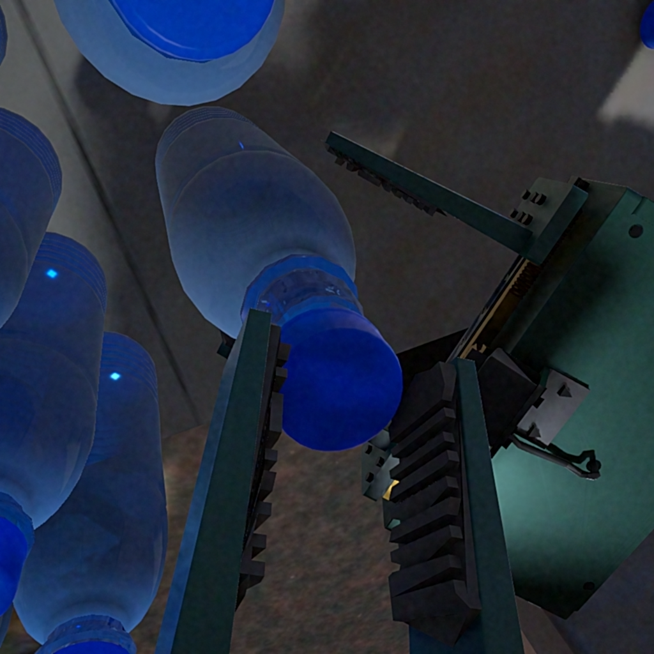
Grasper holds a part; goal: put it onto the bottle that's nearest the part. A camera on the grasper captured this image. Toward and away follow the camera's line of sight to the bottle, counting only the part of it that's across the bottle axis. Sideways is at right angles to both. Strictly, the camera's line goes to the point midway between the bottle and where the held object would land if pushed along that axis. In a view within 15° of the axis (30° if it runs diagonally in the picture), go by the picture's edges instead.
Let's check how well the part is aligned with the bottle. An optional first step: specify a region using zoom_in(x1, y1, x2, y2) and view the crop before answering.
zoom_in(190, 230, 430, 470)
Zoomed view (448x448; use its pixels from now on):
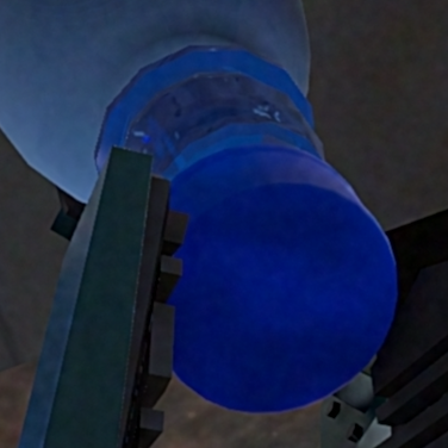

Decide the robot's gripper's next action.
Swing the part's back end 8.0° further from the camera, pivoting on its leading end. Move the part 2 mm to the right and 2 mm nearer to the camera. Then slide it straight on.

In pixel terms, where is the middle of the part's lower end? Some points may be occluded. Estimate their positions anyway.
x=252, y=257

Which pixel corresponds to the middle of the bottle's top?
x=242, y=209

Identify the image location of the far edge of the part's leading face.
x=303, y=343

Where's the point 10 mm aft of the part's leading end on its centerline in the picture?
x=273, y=294

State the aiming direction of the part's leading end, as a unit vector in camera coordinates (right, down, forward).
[-0.24, -0.35, 0.91]

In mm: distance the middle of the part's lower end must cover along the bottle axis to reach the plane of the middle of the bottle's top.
7 mm

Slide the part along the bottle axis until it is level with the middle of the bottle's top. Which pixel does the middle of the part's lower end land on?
x=236, y=228

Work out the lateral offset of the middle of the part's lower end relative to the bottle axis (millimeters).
3
